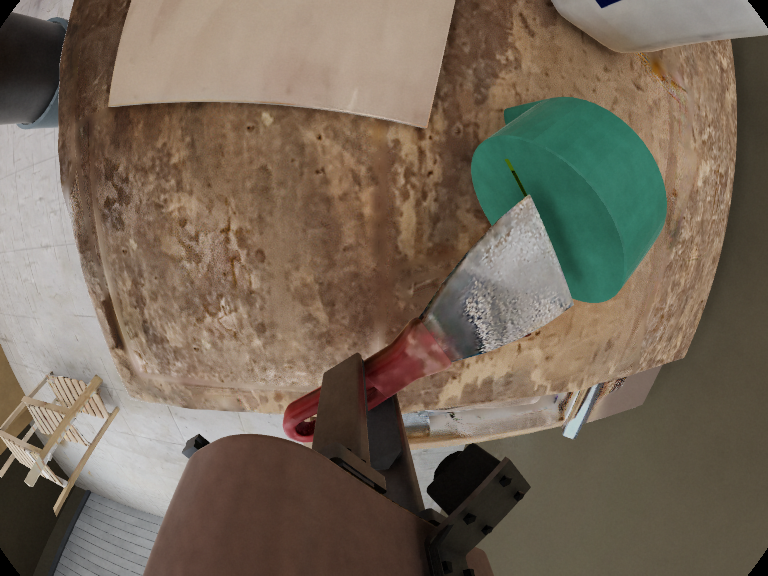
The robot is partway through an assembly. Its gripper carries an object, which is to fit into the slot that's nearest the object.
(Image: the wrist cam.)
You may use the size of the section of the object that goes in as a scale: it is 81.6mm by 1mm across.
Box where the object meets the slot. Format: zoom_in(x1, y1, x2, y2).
zoom_in(230, 106, 700, 576)
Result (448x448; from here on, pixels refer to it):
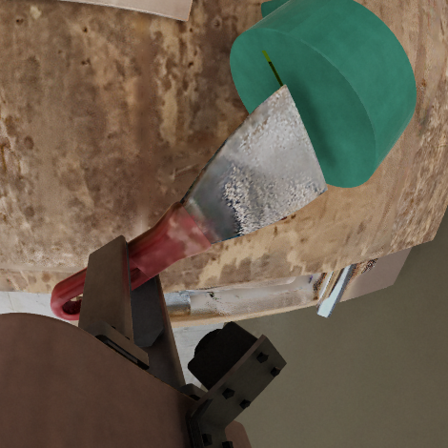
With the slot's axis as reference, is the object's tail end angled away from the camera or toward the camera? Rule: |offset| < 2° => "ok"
away
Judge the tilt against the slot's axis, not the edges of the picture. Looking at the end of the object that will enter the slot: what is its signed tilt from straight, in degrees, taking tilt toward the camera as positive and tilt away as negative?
7°
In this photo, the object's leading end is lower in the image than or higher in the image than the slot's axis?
lower
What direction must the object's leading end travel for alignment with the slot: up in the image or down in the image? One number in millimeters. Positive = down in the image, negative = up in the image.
-18.8
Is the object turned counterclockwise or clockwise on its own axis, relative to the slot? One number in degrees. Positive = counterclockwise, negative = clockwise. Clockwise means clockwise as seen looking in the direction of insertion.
1
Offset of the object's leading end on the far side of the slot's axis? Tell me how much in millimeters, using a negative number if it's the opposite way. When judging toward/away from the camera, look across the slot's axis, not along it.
-14.6
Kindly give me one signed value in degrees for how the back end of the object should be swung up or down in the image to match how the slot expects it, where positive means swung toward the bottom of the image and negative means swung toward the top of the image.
+7°
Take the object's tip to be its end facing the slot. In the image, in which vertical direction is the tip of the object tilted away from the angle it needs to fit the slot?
Down
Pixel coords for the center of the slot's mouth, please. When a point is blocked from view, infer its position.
(296, 115)
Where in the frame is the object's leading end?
(310, 141)
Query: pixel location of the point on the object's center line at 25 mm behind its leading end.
(280, 164)
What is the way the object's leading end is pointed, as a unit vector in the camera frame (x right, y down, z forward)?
[0.81, -0.57, -0.11]
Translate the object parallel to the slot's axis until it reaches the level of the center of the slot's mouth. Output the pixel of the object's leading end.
(323, 128)
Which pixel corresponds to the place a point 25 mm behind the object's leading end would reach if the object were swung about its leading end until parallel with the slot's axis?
(284, 167)
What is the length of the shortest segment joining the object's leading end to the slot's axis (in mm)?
23.8
